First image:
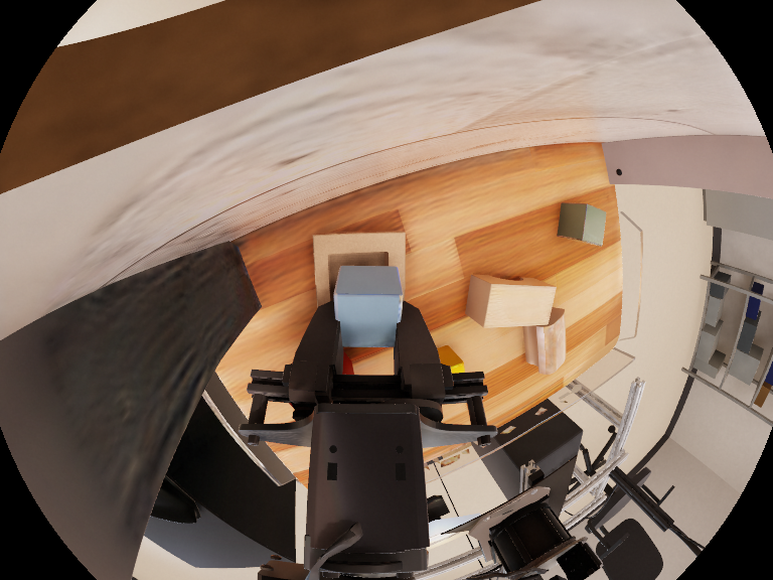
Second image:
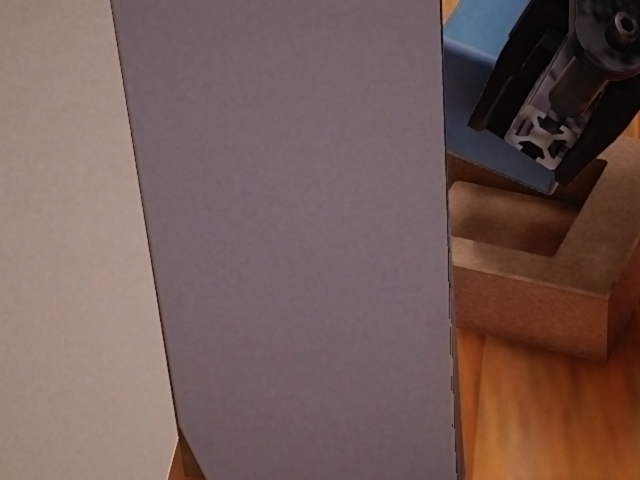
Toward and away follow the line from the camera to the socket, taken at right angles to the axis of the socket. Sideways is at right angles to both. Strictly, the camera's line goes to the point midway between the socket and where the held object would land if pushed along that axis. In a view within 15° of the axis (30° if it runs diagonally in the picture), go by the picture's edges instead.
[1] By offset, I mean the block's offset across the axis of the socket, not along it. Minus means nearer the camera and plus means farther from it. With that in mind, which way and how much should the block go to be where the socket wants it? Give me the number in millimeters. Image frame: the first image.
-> -2 mm

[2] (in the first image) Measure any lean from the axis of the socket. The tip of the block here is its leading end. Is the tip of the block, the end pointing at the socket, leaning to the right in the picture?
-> Yes

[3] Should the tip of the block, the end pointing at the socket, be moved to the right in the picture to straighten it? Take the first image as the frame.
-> No

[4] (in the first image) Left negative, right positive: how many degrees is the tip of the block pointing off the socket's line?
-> 14°

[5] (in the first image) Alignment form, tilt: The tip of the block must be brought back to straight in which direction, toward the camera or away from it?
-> The tip must be brought back 9° away from the camera.

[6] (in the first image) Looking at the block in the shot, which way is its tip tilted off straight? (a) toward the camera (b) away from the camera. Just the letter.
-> a

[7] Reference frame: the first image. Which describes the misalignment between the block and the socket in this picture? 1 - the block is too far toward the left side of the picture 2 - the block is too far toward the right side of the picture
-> 2

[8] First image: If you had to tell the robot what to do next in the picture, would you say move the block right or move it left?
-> I'd say move it left.
